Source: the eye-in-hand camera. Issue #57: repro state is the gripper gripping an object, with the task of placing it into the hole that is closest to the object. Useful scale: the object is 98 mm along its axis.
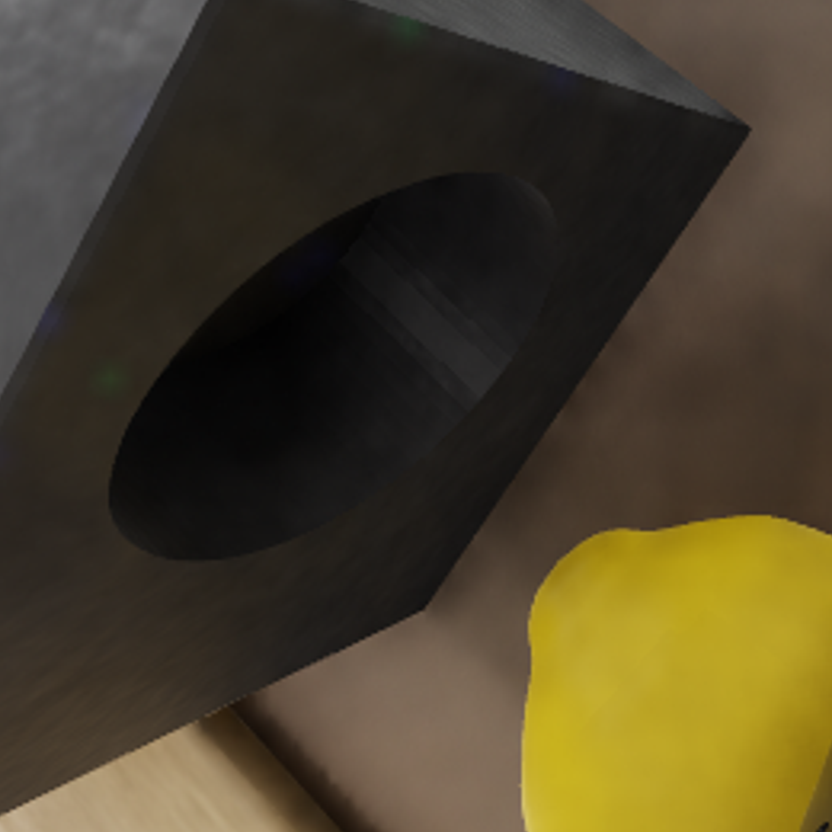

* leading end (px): x=559, y=560
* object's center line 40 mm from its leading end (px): x=759, y=766
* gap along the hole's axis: 30 mm
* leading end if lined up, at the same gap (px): x=524, y=530
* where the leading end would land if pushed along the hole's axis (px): x=424, y=423
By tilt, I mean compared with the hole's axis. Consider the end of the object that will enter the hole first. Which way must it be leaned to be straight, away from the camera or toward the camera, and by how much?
Away from the camera, 10°
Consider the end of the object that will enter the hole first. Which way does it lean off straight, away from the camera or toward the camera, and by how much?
Toward the camera, 10°
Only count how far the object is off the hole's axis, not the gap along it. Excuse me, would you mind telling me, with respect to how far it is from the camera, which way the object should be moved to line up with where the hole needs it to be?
Nearer the camera
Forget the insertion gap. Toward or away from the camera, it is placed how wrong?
Too far away from the camera
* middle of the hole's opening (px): x=370, y=374
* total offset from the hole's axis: 24 mm
